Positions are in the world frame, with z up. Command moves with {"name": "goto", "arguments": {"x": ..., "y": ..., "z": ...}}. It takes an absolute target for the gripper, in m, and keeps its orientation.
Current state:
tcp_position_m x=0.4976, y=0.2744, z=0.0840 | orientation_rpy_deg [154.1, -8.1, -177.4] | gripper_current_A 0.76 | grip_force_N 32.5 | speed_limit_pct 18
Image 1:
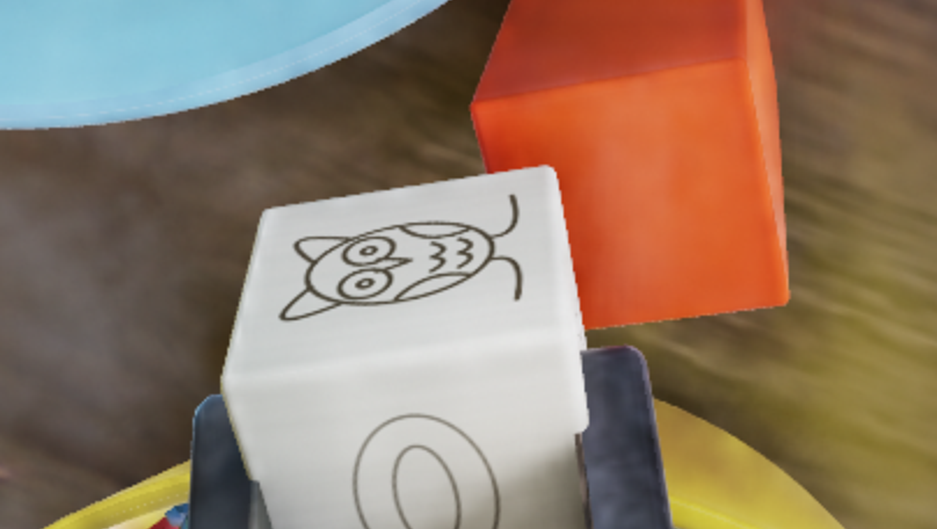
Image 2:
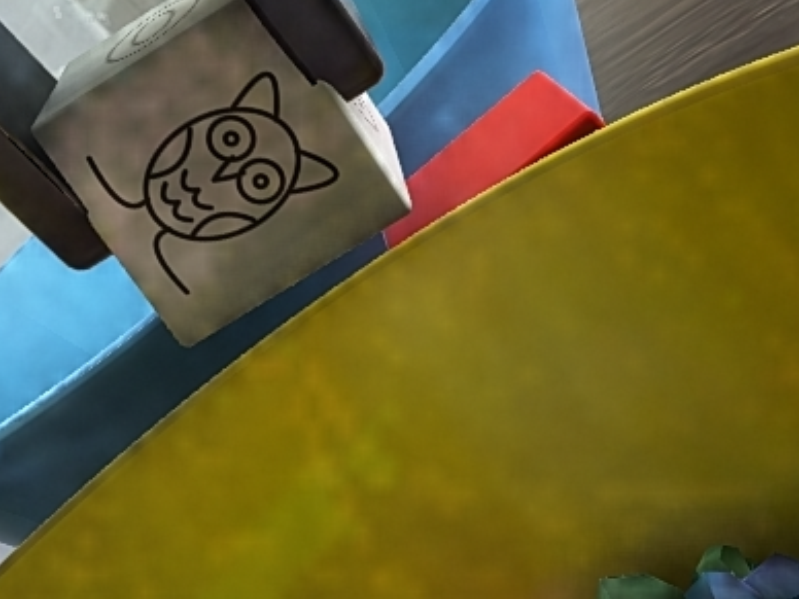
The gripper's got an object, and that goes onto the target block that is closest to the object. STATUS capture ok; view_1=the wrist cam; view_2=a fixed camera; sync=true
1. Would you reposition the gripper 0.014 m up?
{"name": "goto", "arguments": {"x": 0.4976, "y": 0.2744, "z": 0.0980}}
